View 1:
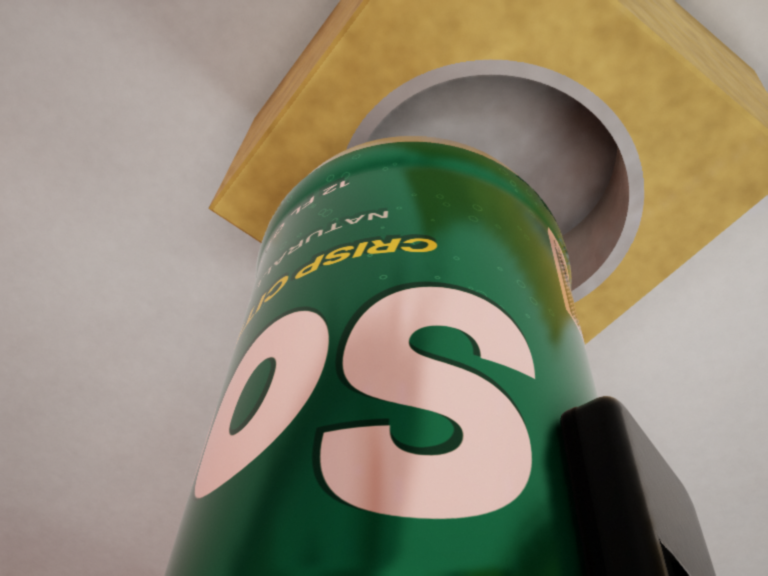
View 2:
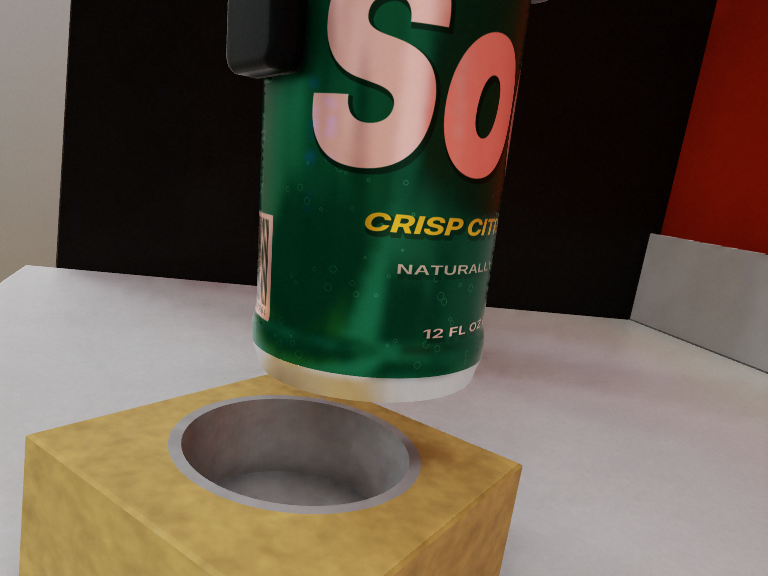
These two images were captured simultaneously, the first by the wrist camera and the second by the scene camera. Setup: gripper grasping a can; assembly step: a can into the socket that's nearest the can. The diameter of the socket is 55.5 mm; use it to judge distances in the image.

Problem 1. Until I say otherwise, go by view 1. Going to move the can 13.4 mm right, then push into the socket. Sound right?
Not yet. Tilt the can's rear end 4 degrees left, pivoting on its leading end. Then make that move, and push it straight in.
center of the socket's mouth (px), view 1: (487, 204)
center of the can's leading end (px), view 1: (412, 261)
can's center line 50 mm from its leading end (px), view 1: (407, 463)
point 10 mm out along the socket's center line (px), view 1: (487, 231)
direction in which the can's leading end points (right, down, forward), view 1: [0.04, -0.58, 0.81]
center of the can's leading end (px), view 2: (366, 362)
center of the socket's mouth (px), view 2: (298, 442)
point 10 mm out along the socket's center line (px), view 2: (304, 405)
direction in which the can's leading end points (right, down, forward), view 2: [-0.09, 0.98, 0.19]
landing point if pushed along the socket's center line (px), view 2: (352, 451)
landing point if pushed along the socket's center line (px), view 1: (422, 198)

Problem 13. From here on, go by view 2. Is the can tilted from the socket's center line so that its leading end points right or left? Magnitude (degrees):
right, 4 degrees

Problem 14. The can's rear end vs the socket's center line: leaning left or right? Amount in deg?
left, 4 degrees

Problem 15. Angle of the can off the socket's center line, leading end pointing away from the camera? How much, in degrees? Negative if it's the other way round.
0
